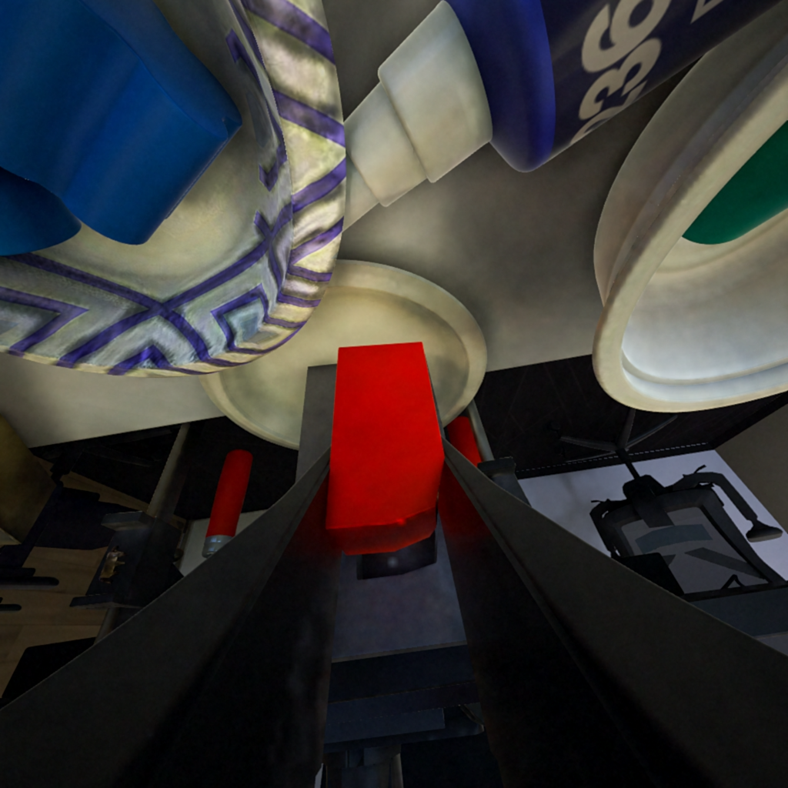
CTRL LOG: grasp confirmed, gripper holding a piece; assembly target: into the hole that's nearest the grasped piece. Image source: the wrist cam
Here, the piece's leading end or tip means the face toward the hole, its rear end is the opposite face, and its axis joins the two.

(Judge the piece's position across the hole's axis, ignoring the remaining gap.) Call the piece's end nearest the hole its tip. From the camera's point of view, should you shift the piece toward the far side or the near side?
The near side

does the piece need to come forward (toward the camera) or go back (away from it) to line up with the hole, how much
forward, 1.9 mm

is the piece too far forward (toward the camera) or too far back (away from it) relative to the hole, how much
too far back, 1.9 mm

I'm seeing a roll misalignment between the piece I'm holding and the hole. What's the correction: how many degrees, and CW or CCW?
2° CCW

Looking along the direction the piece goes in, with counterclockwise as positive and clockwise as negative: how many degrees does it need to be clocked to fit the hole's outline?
2°
